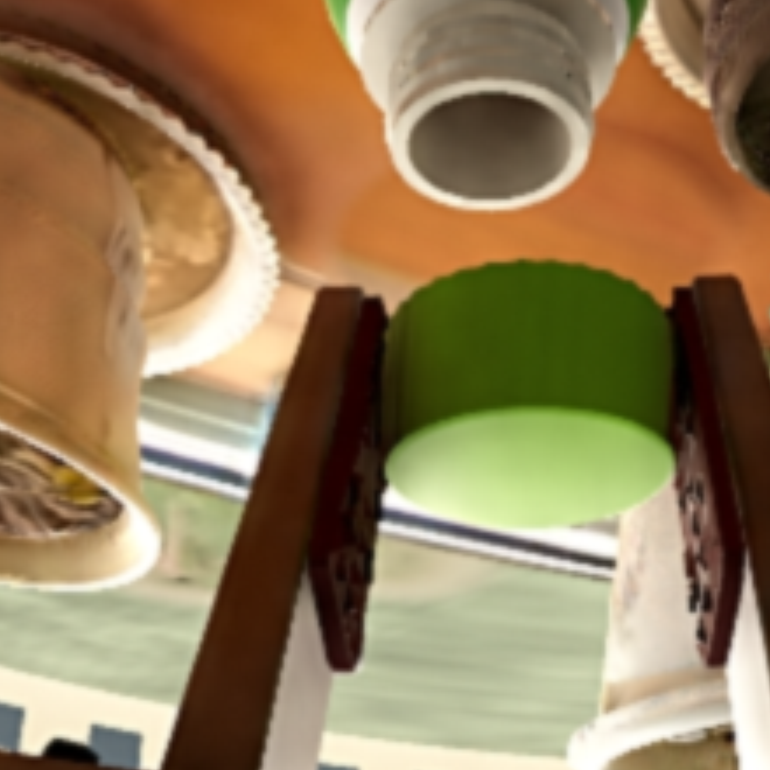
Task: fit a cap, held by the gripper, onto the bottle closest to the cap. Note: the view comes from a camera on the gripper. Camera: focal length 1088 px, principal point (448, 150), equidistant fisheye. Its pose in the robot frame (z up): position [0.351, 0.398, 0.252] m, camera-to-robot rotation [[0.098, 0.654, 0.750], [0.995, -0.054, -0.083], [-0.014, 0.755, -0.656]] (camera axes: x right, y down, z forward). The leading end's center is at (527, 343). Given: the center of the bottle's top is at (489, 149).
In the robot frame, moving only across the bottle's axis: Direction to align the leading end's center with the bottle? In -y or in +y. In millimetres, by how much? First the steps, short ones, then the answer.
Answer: Move right ≈ -3.9 mm, along [0.04, 1.00, 0.00]
Move away from the camera ≈ -1.6 mm, along [1.00, -0.04, 0.00]
y: -3.9 × 1.0 + -1.6 × -0.04 = -3.8 mm
Answer: -y, 3.8 mm
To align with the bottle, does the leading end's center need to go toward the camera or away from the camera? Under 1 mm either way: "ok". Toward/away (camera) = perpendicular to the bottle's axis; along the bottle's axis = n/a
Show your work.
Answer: Leading end at (527, 343), bottle at (489, 149)
Gap along the axis ≈ 27.1 mm
Pushed straight on, it lands at (521, 156)
Its miss has a component of 8.4 px away from the camera
Scale that way ≈ 5.25 px/mm
Offset = 8.4 / 5.25 = 1.6 mm
Answer: Toward
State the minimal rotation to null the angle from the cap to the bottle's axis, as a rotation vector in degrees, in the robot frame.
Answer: [0, 1, 0]
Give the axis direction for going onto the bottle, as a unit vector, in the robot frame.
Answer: [0.00, 0.00, -1.00]
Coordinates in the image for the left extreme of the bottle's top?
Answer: (389, 151)
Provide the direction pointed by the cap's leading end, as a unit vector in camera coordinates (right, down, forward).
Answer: [0.02, -0.74, 0.67]
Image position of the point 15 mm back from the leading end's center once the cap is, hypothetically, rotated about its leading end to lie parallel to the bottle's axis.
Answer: (531, 467)
